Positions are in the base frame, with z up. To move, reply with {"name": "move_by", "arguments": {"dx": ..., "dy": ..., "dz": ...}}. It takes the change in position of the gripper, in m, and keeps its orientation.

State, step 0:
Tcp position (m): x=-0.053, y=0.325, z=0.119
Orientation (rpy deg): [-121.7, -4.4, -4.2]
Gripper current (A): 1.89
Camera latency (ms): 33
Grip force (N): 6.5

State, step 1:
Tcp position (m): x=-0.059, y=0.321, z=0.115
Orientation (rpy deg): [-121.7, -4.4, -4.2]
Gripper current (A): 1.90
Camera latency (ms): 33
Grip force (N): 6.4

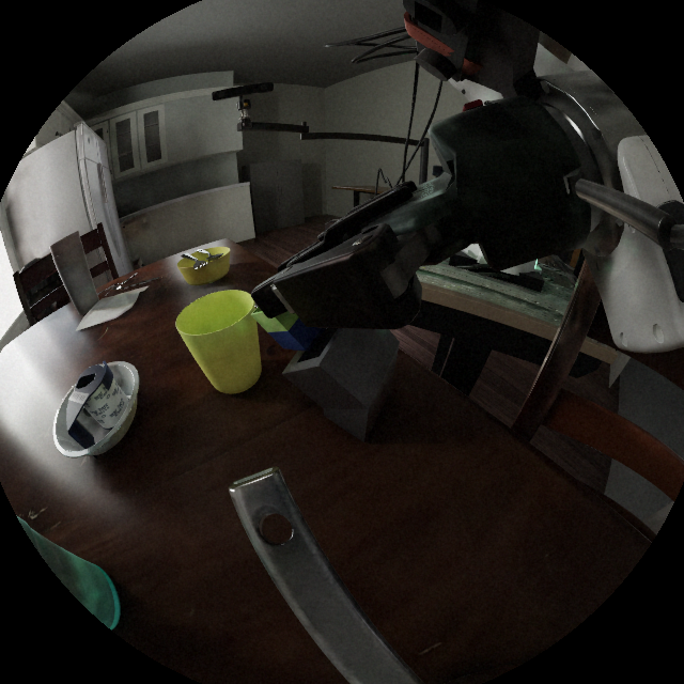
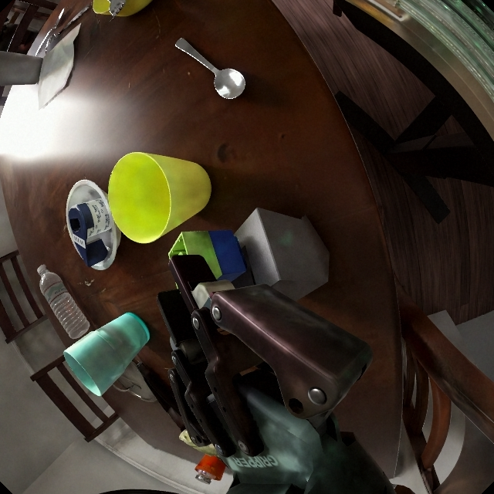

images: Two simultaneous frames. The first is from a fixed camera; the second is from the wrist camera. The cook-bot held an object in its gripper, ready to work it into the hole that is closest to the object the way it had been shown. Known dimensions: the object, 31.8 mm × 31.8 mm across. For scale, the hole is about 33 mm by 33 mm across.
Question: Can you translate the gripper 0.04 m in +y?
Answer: {"name": "move_by", "arguments": {"dx": 0.000, "dy": 0.040, "dz": 0.000}}
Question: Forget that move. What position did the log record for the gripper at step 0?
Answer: x=-0.053, y=0.325, z=0.119
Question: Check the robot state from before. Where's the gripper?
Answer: x=-0.059, y=0.321, z=0.115
